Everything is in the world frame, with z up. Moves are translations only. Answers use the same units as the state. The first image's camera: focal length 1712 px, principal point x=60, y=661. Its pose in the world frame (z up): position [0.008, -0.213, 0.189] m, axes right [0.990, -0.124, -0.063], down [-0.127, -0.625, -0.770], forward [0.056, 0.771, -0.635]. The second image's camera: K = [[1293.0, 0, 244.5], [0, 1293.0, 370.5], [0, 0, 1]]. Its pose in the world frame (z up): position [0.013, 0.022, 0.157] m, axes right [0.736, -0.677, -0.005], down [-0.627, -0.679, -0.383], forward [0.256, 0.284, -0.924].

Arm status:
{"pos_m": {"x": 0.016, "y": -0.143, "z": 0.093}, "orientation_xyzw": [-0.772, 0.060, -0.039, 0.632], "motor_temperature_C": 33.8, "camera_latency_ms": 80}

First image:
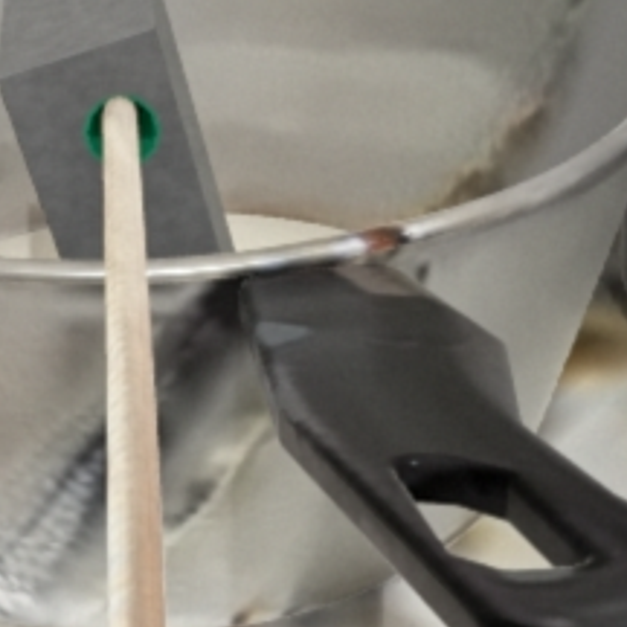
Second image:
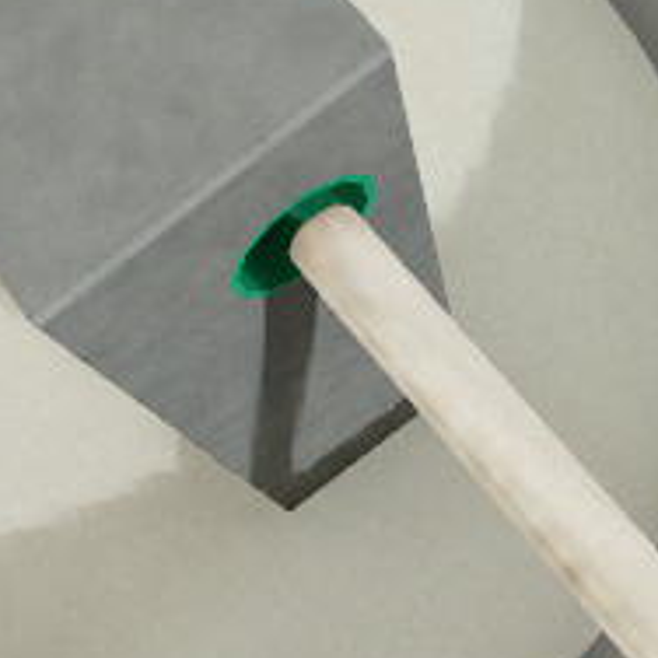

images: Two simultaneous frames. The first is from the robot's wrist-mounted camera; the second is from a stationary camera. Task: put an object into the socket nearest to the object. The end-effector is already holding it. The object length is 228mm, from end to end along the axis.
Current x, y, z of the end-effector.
{"x": 0.016, "y": -0.143, "z": 0.093}
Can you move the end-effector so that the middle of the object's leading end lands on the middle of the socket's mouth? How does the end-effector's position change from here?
{"x": 0.000, "y": 0.002, "z": -0.004}
